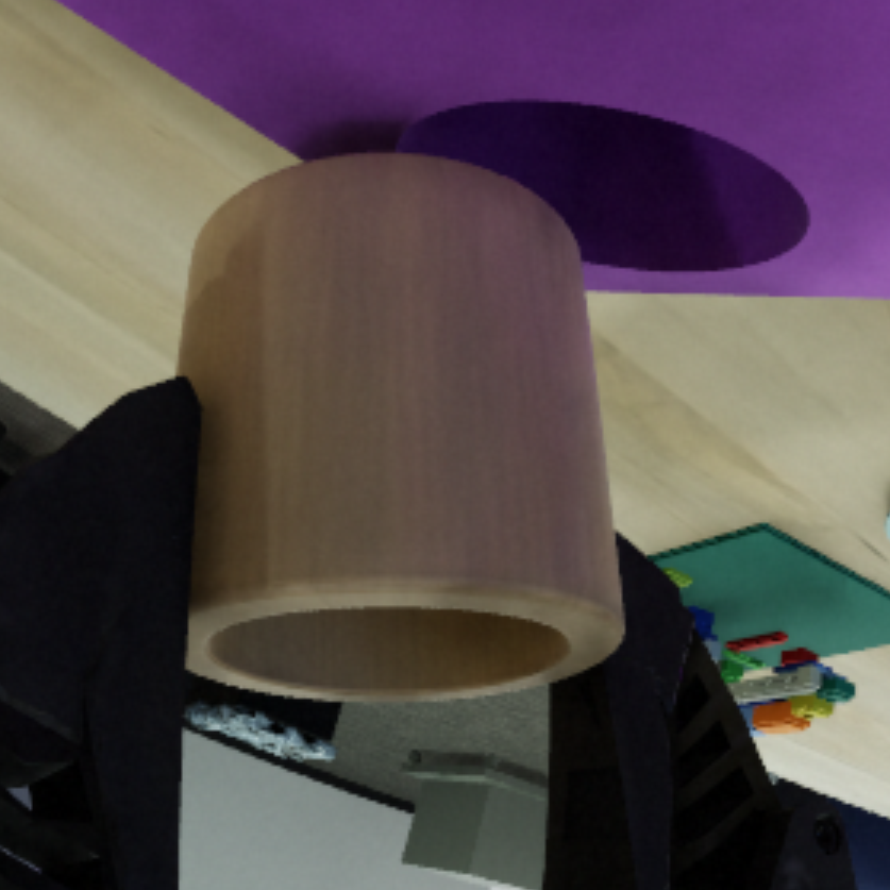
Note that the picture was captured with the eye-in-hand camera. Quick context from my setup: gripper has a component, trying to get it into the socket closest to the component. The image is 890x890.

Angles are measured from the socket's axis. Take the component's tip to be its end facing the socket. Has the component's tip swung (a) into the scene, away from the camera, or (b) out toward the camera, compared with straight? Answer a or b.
a

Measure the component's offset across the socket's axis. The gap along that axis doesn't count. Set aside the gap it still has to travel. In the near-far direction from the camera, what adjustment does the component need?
Move it nearer the camera.

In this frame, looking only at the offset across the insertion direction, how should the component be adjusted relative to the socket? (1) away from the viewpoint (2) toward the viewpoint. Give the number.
2

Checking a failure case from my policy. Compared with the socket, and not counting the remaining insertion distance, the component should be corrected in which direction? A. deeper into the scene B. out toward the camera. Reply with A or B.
B

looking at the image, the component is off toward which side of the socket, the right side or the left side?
the left side

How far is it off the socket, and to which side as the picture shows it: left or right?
28 mm to the left

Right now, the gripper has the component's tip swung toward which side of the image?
Left
